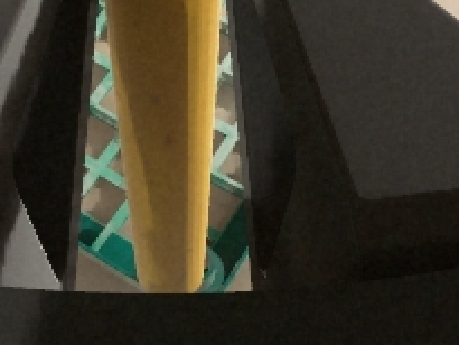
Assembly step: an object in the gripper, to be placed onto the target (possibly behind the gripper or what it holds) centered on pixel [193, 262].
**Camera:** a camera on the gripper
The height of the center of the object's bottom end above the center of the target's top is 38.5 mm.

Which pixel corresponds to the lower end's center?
(170, 271)
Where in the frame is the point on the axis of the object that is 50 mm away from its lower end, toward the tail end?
(168, 206)
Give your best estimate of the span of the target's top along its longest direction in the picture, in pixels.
46 px
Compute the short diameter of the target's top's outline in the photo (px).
41 px
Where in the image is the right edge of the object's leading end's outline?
(203, 271)
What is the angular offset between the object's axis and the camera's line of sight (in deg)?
20°
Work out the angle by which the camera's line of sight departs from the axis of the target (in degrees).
11°
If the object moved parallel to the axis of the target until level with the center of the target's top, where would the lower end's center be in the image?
(172, 291)
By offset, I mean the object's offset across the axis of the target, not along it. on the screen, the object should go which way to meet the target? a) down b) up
b
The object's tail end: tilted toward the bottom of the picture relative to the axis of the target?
no
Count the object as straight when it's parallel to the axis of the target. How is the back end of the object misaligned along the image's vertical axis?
Tilted up
